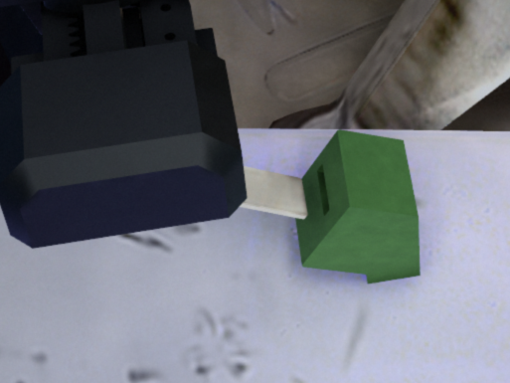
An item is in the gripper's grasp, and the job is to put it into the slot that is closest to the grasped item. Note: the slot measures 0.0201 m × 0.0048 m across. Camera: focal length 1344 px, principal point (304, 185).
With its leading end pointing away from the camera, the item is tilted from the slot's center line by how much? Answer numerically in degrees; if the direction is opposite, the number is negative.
+1

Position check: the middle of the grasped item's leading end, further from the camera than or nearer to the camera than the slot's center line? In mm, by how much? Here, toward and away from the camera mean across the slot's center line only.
3.1 mm further

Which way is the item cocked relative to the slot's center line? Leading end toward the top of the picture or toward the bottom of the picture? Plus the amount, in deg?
3° down

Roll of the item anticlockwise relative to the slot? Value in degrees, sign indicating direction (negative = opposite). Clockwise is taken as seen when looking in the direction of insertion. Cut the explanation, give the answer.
+5

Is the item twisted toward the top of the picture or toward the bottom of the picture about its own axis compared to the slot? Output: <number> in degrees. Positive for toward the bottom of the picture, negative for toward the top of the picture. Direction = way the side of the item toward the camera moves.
-5
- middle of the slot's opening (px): (323, 189)
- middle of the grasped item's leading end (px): (303, 198)
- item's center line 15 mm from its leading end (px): (266, 191)
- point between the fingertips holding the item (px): (136, 158)
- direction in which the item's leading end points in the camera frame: [0.89, 0.18, 0.42]
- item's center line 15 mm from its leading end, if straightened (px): (266, 193)
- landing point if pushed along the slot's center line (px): (318, 200)
